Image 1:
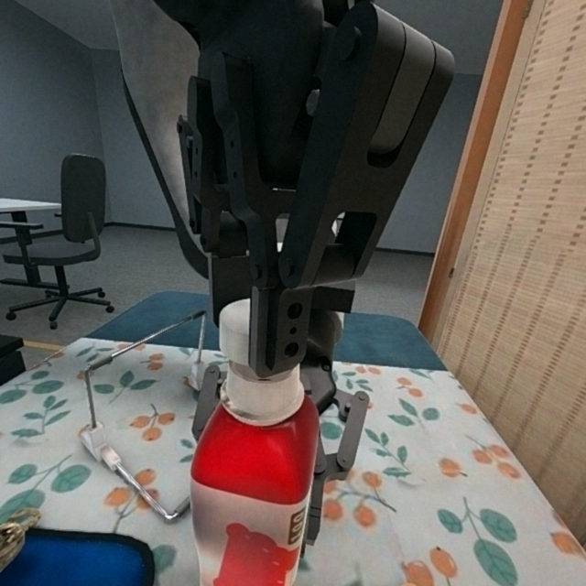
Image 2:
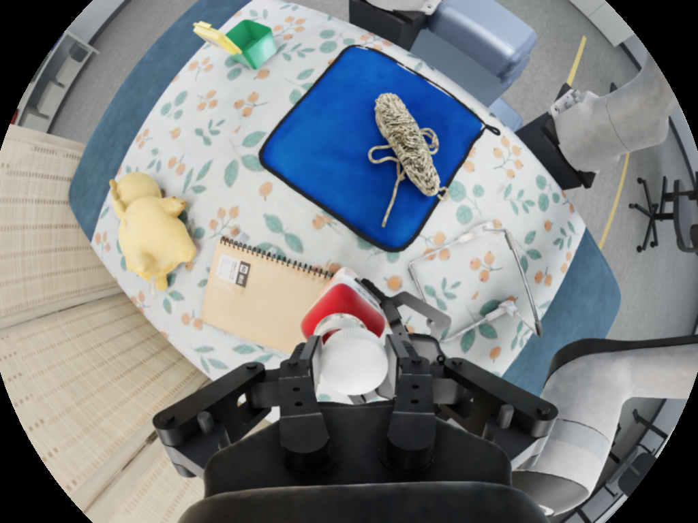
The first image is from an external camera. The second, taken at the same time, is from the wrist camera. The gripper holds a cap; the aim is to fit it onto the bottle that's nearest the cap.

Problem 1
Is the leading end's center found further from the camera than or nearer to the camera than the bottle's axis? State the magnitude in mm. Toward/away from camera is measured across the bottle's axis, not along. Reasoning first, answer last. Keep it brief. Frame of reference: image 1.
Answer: Image 1: leading end at (262, 343), bottle at (264, 360)
Image 2: leading end at (353, 356), bottle at (340, 349)
Let g be the gap along the axis, d the offset away from image 1's camera, and s the offset to the right in image 1
s ≈ -1.7 mm
In image 1 it looks 8.1 mm out along the axis: 0.83 g + 0.55 d = 8.1
In image 2 it looks 9.1 mm across the axis (right is positive): 0.92 d - 0.39 s = 9.1
Solving: g = 3.7 mm, d = 9.2 mm
So: further, 9.2 mm

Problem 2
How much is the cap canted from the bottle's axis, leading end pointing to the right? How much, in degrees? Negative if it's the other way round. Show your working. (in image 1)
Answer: Leading end at (262, 343)
10 mm back along its center line: (262, 325)
If it were straight, that would be at (263, 325)
The difference has a component of 0.1 px to the left
At about 2.08 px/mm, that's 0.1 / 2.08 = 0.0 mm
Its rear end leans asin(0.0 / 10) = 0° that way
So: 0

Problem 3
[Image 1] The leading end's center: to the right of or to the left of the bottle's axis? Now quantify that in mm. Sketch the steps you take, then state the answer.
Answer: Leading end at (262, 343), bottle at (264, 360)
Gap along the axis ≈ 3.7 mm
Pushed straight on, it lands at (261, 349)
Its miss has a component of 3.5 px to the left
Scale that way ≈ 2.07 px/mm
Offset = 3.5 / 2.07 = 1.7 mm
So: left, 1.7 mm

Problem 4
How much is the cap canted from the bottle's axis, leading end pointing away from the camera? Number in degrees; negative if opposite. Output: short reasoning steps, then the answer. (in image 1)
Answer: Leading end at (262, 343)
10 mm back along its center line: (262, 325)
If it were straight, that would be at (263, 325)
The difference has a component of 0.0 px nearer to the camera
At about 0.94 px/mm, that's 0.0 / 0.94 = 0.0 mm
Its rear end leans asin(0.0 / 10) = 0° that way
So: 0

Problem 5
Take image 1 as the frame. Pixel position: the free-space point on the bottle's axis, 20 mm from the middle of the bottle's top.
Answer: (266, 321)

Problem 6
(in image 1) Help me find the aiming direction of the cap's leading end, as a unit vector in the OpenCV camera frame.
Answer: [-0.08, 0.94, 0.34]

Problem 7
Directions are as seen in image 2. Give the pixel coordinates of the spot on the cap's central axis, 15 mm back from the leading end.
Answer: (353, 367)

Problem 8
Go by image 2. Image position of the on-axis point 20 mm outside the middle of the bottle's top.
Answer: (338, 364)

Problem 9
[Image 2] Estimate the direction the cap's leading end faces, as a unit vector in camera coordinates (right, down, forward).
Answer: [0.01, -0.07, 1.00]

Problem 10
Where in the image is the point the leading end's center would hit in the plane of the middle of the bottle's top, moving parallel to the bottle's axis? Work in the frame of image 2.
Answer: (353, 353)

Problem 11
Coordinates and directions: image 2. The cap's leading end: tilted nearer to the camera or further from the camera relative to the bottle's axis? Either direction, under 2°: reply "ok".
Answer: ok

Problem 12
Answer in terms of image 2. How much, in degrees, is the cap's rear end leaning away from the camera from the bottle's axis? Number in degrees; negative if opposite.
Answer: 0
